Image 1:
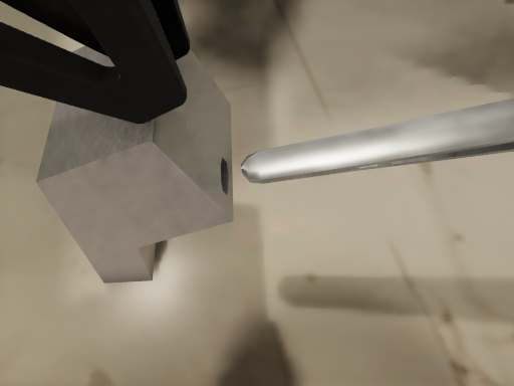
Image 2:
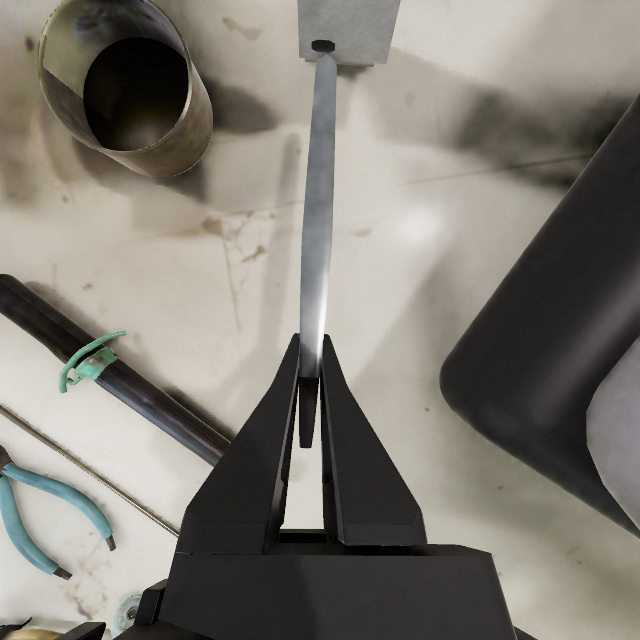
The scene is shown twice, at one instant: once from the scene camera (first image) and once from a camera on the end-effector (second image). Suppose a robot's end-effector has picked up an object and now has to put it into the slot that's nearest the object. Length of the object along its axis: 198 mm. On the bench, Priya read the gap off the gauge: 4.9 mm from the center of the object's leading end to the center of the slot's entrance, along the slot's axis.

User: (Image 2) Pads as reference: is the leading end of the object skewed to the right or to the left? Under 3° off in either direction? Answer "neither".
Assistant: neither
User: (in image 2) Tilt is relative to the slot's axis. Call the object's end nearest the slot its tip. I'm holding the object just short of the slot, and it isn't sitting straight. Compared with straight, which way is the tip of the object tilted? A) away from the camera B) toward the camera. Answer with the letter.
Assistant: B
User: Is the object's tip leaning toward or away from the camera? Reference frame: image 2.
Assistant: It's leaning toward the camera.
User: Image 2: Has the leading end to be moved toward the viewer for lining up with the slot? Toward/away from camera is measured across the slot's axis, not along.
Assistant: Yes
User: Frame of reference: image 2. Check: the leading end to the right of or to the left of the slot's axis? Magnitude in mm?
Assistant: 2 mm right
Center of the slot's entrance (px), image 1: [224, 176]
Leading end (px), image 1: [242, 170]
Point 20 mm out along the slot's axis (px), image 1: [285, 157]
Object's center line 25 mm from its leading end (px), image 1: [322, 156]
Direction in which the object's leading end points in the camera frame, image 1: [-0.98, 0.16, 0.15]
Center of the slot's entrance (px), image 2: [323, 46]
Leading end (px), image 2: [326, 58]
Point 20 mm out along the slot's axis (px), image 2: [321, 70]
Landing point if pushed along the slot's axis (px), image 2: [327, 52]
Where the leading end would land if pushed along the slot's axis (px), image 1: [228, 174]
